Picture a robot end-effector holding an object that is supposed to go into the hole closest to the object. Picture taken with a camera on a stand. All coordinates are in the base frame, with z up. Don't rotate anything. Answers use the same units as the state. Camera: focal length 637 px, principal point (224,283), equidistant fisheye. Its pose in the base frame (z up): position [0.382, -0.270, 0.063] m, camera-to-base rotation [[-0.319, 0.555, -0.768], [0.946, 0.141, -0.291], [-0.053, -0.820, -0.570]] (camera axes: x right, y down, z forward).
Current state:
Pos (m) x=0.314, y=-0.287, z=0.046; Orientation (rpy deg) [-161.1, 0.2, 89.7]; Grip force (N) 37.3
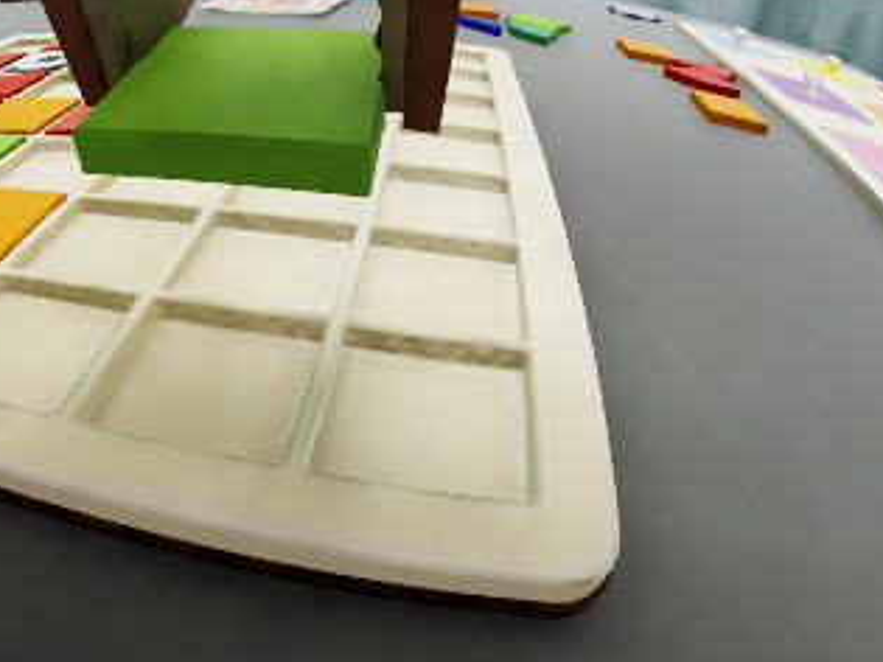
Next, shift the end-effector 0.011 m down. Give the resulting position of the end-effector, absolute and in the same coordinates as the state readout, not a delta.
x=0.314, y=-0.287, z=0.035
